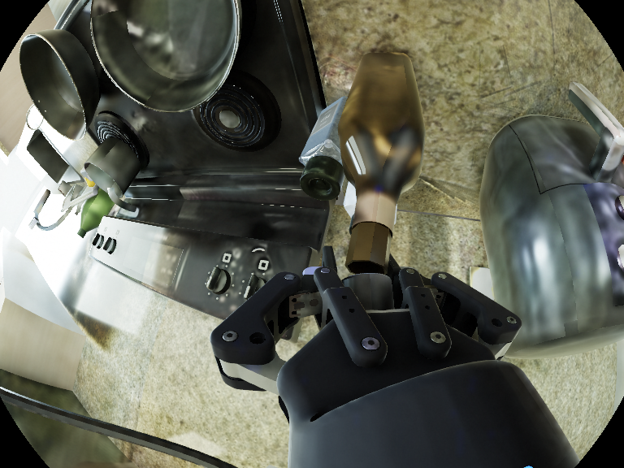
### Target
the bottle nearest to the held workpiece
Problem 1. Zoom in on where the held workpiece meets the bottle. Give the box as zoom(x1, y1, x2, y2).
zoom(330, 240, 430, 340)
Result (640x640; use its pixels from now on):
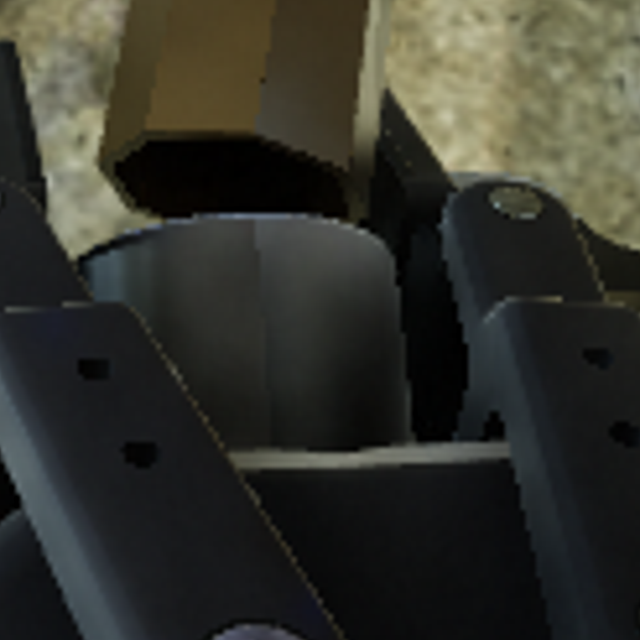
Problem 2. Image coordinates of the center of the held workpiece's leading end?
[223, 270]
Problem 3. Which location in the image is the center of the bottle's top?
[232, 191]
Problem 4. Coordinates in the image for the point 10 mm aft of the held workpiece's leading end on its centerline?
[230, 377]
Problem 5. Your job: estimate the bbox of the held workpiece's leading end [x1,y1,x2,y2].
[53, 205, 393, 323]
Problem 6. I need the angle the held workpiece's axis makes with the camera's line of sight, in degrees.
71
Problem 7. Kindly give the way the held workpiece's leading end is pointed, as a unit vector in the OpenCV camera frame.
[0.02, -0.86, 0.52]
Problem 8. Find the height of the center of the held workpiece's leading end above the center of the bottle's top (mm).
8
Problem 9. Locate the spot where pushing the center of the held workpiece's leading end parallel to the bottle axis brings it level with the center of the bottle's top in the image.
[237, 192]
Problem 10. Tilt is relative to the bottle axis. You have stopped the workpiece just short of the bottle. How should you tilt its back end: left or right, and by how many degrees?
Left, 14°
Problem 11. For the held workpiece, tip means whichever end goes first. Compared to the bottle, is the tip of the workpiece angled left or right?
Left.
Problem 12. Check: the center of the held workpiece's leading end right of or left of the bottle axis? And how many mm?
0 mm
